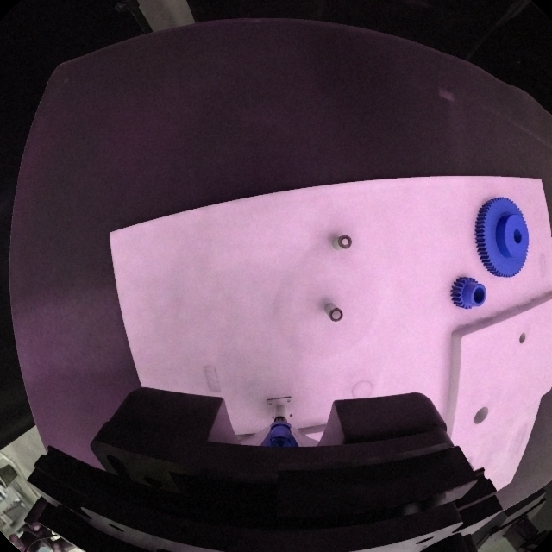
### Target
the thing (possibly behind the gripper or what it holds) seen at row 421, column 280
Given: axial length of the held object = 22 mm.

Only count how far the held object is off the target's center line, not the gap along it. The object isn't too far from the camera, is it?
Yes, it is.
